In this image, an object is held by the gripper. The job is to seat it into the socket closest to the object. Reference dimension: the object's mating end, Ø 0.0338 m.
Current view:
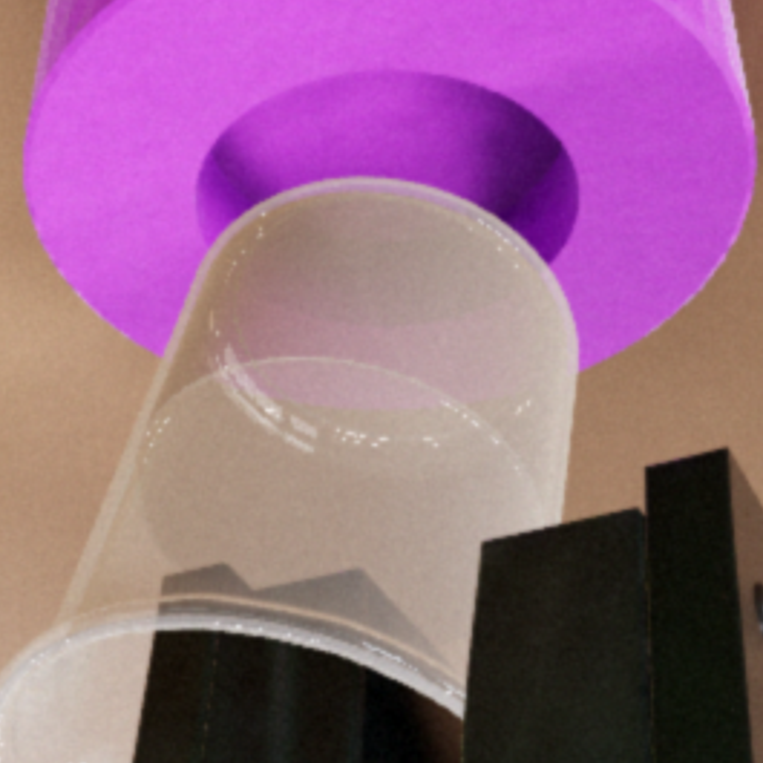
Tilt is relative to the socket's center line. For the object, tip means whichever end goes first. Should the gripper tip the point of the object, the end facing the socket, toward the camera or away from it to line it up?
Toward the camera
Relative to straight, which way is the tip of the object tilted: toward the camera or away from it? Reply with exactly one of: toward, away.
away
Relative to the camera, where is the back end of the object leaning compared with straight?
Toward the camera
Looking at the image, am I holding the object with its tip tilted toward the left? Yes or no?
No
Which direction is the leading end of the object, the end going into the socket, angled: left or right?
right
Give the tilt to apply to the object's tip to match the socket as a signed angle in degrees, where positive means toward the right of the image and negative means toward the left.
-9.5°
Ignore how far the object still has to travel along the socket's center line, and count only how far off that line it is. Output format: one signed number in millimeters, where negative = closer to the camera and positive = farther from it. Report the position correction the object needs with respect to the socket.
-2
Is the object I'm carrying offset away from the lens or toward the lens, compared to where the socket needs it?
It's offset away from the lens.
